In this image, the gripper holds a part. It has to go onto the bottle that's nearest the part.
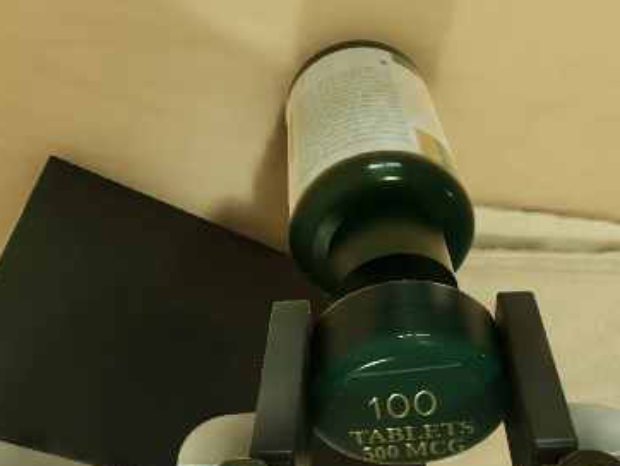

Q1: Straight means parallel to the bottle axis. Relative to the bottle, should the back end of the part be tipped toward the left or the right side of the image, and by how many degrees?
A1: Toward the right side, 4 degrees

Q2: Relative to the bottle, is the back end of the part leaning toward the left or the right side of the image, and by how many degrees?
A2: Toward the left side, 4 degrees

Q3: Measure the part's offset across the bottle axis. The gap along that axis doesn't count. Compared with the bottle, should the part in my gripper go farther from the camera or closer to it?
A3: It should go farther from the camera.

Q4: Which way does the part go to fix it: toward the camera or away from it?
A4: Away from the camera, 9.2 mm.

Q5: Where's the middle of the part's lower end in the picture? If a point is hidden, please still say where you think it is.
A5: x=403, y=345

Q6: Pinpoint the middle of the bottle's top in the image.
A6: x=396, y=302

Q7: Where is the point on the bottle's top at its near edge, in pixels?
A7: x=386, y=254

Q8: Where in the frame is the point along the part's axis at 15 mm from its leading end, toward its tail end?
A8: x=409, y=409

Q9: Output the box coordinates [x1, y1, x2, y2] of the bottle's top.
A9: [332, 253, 458, 346]

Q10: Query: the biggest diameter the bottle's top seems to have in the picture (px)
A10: 128 px

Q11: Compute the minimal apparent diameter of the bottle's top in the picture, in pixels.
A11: 91 px

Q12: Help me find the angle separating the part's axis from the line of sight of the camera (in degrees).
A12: 51°

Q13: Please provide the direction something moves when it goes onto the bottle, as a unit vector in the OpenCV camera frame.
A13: [-0.12, -0.55, 0.83]

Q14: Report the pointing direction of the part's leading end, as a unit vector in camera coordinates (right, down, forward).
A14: [-0.04, -0.58, 0.81]

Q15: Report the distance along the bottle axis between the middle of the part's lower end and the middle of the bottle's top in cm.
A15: 2.15 cm

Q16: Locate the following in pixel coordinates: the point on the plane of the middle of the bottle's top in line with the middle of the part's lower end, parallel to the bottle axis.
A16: x=389, y=274
